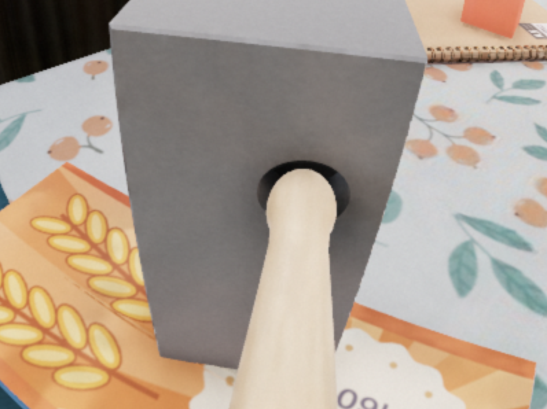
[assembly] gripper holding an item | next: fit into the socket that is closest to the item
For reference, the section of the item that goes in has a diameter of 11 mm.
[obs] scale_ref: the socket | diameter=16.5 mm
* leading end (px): (304, 175)
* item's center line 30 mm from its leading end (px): (290, 343)
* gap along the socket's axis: 0.9 mm
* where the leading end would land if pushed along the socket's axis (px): (304, 171)
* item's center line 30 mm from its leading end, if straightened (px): (294, 330)
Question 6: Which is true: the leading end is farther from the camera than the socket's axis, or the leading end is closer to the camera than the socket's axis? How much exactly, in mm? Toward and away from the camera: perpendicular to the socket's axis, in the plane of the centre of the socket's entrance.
closer, 5.7 mm
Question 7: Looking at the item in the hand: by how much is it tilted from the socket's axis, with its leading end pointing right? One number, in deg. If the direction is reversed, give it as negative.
1
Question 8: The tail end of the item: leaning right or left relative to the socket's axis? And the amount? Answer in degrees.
left, 1°
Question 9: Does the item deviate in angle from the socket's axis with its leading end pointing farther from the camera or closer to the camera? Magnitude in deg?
closer, 8°
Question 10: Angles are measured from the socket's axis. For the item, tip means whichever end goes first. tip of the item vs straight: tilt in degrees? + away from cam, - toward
-8°
